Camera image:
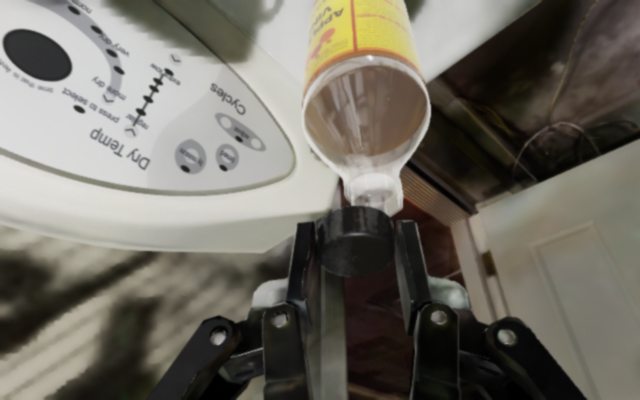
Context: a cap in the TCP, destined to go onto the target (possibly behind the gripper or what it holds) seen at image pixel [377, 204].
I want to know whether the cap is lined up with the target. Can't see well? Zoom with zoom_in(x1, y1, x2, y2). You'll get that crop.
zoom_in(250, 120, 410, 280)
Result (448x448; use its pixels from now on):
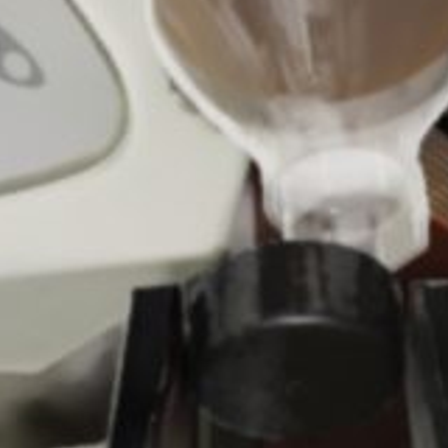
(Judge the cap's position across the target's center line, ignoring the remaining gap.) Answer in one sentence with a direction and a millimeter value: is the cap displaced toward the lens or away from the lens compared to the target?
It is displaced 14 mm toward the lens.
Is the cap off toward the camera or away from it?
toward
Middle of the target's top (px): [355, 236]
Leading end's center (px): [294, 307]
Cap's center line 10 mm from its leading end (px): [297, 366]
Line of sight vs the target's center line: 50°
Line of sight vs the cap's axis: 53°
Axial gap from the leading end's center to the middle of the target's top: 23 mm
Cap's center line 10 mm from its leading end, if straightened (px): [298, 366]
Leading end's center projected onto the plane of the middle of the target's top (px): [286, 184]
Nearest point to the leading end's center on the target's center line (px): [369, 357]
